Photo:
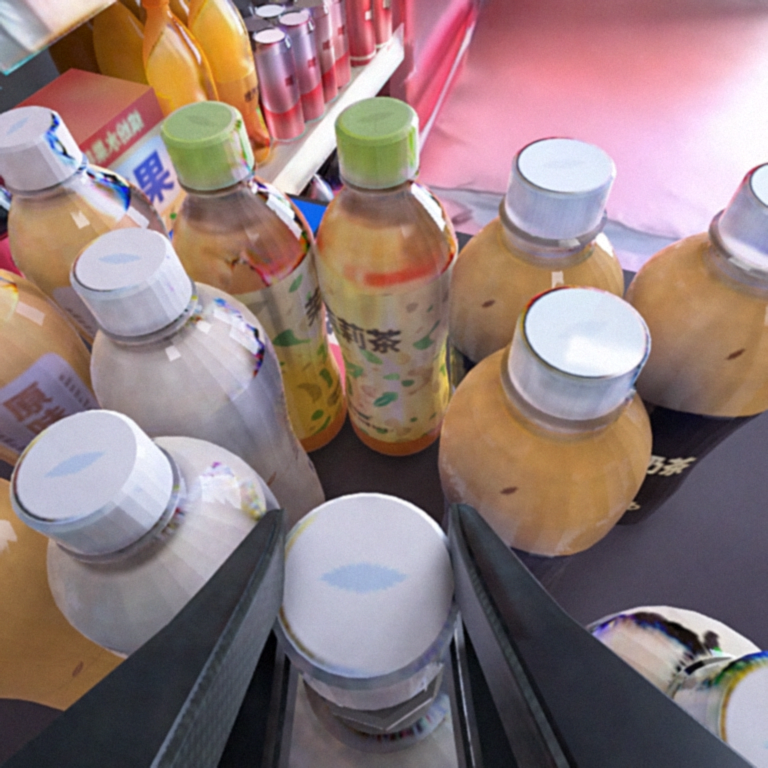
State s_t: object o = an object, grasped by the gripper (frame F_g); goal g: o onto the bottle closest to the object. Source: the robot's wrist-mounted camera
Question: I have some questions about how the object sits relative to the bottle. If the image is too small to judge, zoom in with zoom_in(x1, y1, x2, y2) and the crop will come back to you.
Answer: zoom_in(170, 398, 540, 768)
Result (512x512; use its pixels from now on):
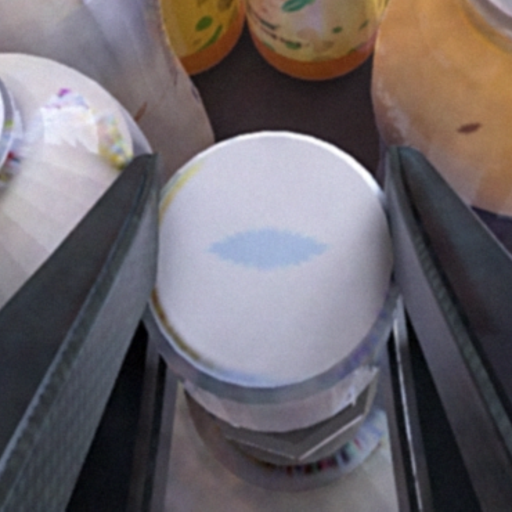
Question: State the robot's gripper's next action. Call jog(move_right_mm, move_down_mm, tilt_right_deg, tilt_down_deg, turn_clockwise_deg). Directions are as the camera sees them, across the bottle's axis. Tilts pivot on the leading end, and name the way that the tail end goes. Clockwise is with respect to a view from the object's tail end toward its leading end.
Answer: jog(1.1, 5.0, 1, 5, 0)
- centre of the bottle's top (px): [286, 345]
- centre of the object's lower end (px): [276, 296]
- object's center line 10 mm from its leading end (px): [272, 272]
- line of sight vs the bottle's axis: 8°
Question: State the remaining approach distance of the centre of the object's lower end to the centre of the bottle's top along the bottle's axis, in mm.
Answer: Unclear from nearly end-on: roughly 4 to 16 mm. A side view would settle it.
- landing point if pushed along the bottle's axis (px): [278, 305]
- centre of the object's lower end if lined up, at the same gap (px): [285, 338]
